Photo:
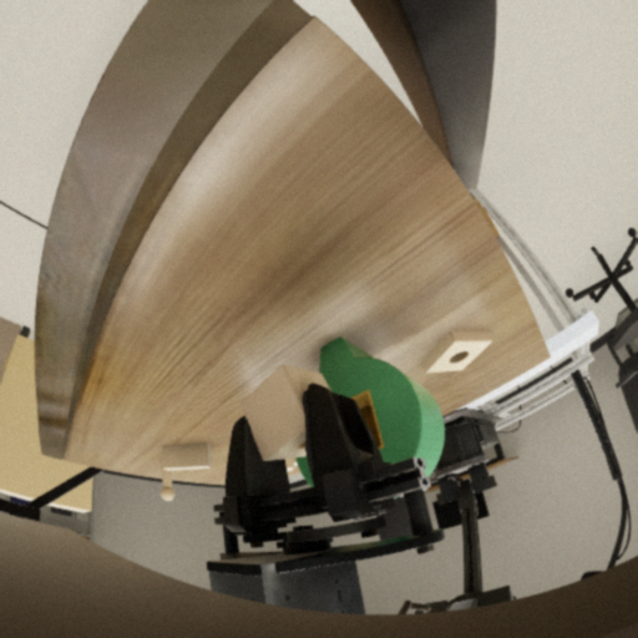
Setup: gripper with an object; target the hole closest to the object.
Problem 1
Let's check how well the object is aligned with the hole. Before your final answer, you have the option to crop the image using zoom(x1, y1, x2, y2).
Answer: zoom(250, 340, 410, 500)
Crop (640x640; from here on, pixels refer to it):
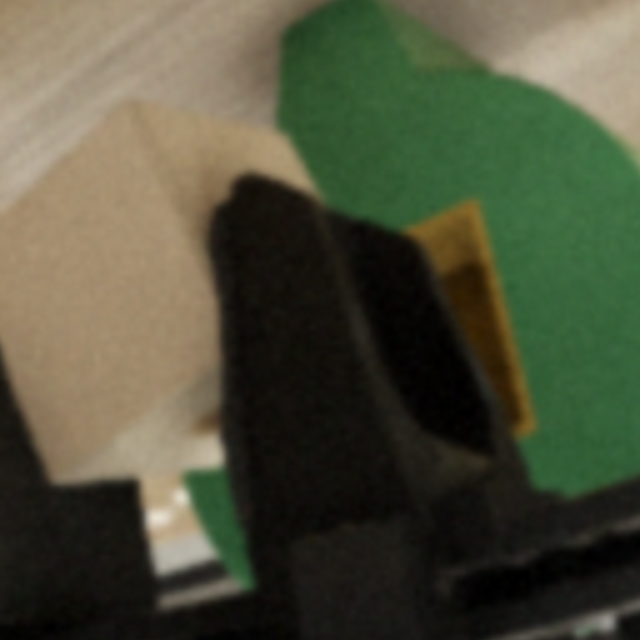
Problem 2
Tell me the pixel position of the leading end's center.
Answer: [252, 303]
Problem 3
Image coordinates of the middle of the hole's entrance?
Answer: [396, 355]
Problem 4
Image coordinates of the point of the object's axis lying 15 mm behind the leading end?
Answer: [174, 301]
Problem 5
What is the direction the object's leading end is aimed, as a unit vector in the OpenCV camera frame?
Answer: [0.57, 0.26, 0.78]
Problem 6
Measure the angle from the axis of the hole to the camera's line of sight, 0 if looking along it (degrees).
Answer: 33
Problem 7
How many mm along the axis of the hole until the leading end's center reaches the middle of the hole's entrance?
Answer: 29.9 mm
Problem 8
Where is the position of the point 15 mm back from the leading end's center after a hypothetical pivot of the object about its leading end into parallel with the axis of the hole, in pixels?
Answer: [169, 280]
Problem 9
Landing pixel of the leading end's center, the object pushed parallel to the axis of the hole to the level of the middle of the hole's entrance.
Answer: [387, 339]
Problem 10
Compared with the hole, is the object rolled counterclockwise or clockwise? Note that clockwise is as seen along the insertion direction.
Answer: Counterclockwise
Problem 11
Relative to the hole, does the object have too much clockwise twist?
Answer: No.
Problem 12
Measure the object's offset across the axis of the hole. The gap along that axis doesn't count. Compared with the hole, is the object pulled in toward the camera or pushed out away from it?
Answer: Pushed out
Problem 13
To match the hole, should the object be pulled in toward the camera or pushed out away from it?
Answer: Pulled in
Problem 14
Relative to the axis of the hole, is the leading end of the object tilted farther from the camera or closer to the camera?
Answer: Farther
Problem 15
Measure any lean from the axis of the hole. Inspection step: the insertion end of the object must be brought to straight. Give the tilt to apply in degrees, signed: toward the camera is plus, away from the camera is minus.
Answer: 5°
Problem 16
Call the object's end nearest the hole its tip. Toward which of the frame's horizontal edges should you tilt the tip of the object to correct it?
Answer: Toward the bottom edge
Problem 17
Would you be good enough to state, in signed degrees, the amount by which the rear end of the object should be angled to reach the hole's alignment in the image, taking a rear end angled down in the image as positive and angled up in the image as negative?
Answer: -8°
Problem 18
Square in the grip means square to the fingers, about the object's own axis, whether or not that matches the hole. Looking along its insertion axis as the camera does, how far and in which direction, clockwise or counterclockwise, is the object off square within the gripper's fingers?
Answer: It's 14° counterclockwise off square in the fingers.
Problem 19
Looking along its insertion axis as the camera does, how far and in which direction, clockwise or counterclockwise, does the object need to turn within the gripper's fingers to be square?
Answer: It needs to turn 14° clockwise in the fingers.
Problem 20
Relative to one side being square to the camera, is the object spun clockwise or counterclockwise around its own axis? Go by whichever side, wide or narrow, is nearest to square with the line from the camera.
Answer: Counterclockwise
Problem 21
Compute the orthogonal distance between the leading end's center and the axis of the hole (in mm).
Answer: 2.8
